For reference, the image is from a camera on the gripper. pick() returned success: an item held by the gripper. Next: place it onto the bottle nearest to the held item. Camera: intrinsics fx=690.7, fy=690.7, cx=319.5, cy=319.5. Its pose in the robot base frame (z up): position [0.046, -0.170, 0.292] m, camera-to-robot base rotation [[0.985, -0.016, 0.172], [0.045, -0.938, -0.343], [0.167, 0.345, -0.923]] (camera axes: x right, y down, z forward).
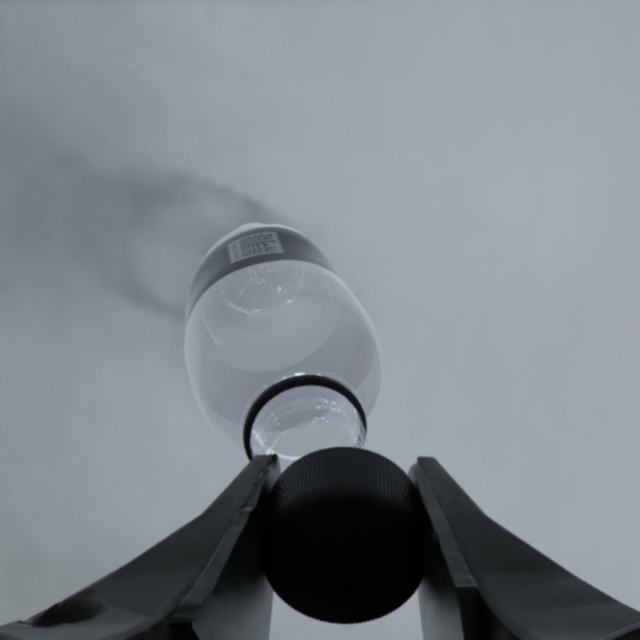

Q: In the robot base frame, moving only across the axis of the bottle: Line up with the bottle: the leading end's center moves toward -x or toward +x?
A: -x

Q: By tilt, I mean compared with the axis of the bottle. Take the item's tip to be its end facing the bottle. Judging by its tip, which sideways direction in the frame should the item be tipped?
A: Left

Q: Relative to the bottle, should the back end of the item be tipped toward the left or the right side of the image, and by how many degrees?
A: Toward the right side, 11 degrees

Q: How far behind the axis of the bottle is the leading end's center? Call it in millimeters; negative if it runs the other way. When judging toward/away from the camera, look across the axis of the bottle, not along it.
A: -3

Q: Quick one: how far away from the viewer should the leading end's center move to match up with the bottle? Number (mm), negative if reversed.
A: 3

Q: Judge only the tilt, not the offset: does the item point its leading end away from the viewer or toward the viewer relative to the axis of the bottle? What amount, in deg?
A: 3 degrees away

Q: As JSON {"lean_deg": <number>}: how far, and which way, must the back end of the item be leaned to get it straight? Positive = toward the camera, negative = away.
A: {"lean_deg": -3}

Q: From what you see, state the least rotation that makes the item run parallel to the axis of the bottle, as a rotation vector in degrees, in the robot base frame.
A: [0, 12, 0]

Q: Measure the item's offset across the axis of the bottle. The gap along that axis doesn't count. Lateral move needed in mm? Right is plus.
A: -3 mm

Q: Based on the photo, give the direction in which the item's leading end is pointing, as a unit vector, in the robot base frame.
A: [0.21, 0.01, -0.98]

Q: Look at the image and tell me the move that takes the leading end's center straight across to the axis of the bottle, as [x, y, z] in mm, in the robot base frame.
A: [-1.6, -3.9, 0.0]

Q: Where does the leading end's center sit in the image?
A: (344, 513)

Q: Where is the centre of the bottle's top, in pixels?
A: (315, 465)

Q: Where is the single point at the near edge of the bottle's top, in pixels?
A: (300, 419)

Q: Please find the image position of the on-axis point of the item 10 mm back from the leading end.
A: (343, 547)

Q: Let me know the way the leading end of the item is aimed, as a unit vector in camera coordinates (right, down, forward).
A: [0.04, -0.35, 0.94]

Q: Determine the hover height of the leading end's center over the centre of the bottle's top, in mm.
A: 24

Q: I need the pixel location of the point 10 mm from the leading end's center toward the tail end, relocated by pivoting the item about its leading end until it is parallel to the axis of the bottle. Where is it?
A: (355, 546)

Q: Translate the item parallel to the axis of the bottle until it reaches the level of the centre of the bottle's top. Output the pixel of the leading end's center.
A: (323, 450)

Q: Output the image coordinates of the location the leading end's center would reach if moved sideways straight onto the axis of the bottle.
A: (334, 530)
